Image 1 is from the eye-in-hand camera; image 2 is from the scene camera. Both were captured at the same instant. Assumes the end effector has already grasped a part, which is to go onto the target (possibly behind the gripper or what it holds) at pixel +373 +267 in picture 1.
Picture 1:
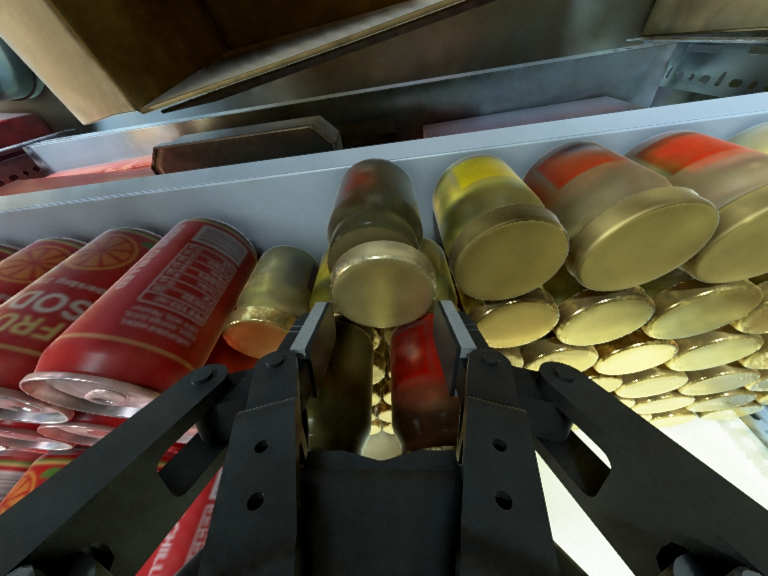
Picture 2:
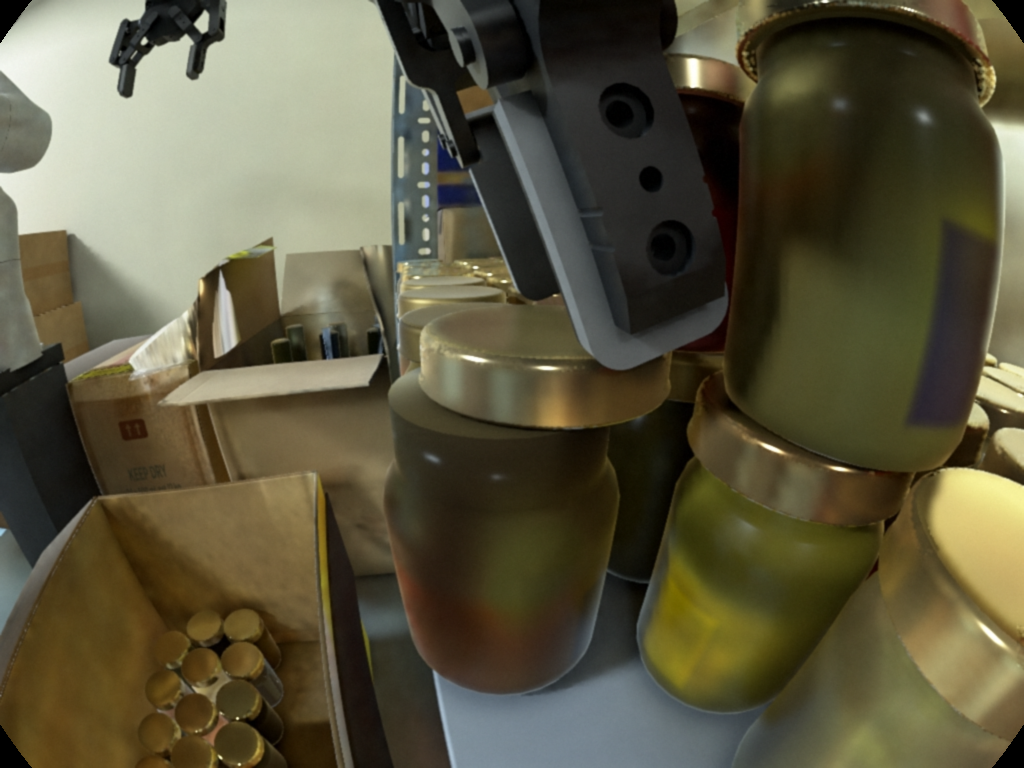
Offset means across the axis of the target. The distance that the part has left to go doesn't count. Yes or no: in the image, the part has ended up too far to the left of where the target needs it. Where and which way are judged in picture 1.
No

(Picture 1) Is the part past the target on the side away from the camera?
Yes

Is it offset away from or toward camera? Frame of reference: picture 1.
Away
